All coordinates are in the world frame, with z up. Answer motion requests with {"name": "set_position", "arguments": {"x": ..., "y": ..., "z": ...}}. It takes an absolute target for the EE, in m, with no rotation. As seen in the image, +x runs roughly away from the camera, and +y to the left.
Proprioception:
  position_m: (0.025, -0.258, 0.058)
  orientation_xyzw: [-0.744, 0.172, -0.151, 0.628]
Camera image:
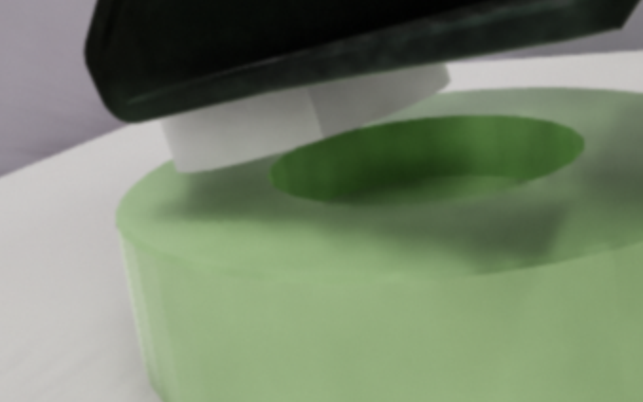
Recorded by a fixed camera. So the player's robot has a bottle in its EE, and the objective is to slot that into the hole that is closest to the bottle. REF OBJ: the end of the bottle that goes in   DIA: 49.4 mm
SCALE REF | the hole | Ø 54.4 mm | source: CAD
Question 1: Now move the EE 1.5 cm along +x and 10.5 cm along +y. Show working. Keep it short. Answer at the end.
Now at (0.025, -0.258, 0.058)
Move by (0.015, 0.105, 0.000)
x: 0.025 + 0.015 = 0.040
y: -0.258 + 0.105 = -0.153
z: 0.058 + 0.000 = 0.058
Answer: {"name": "set_position", "arguments": {"x": 0.040, "y": -0.153, "z": 0.058}}
